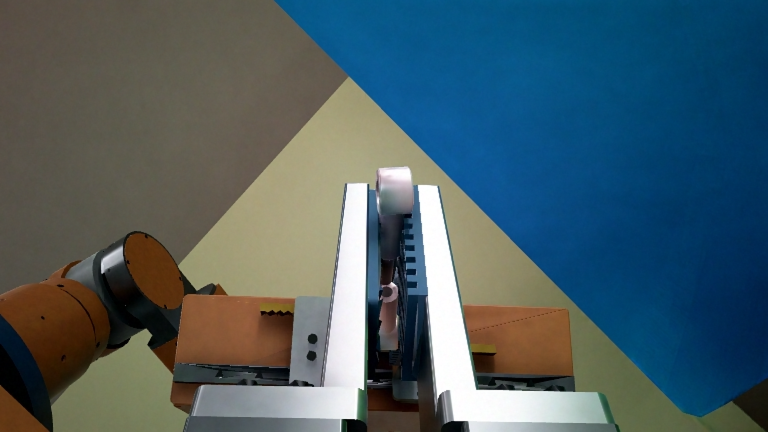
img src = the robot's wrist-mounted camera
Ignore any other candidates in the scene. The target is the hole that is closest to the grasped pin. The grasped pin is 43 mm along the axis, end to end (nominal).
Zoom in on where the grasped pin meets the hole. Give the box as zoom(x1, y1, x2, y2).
zoom(340, 210, 440, 310)
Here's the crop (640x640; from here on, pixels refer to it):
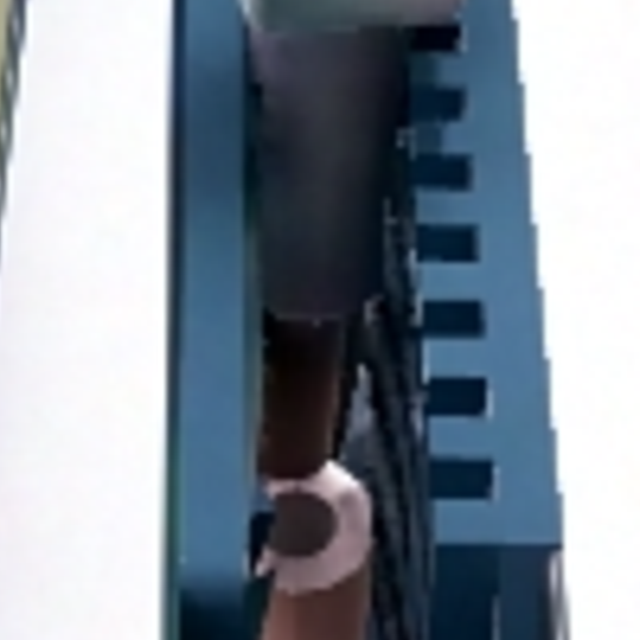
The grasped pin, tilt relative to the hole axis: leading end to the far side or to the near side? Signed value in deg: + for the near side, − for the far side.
2
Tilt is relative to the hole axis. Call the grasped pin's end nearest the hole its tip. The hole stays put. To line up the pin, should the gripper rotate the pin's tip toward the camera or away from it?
Rotate the tip 2° away from the camera.
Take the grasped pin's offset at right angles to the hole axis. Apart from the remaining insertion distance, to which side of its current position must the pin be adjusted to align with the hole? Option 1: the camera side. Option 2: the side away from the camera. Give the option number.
1
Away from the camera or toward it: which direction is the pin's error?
Away from the camera.
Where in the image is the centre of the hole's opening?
(296, 525)
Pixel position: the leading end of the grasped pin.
(290, 452)
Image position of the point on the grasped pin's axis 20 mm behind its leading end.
(317, 174)
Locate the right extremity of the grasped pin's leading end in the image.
(330, 456)
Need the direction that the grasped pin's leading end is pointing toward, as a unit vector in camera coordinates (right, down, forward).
[-0.05, 0.59, 0.81]
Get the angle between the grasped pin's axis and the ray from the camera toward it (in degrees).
31
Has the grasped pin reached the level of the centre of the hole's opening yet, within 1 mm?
no
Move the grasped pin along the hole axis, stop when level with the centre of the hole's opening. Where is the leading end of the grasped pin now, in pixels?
(286, 486)
